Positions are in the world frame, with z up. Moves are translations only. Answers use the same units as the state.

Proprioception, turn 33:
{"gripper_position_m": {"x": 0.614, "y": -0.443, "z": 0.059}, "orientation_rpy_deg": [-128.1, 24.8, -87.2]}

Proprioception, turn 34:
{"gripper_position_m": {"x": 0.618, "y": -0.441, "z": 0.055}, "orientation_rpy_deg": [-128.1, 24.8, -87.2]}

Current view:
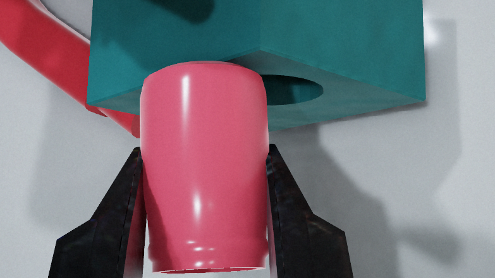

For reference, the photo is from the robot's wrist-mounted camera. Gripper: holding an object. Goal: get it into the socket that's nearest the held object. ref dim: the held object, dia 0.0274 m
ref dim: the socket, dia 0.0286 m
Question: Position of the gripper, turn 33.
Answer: {"x": 0.614, "y": -0.443, "z": 0.059}
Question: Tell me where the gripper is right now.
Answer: {"x": 0.618, "y": -0.441, "z": 0.055}
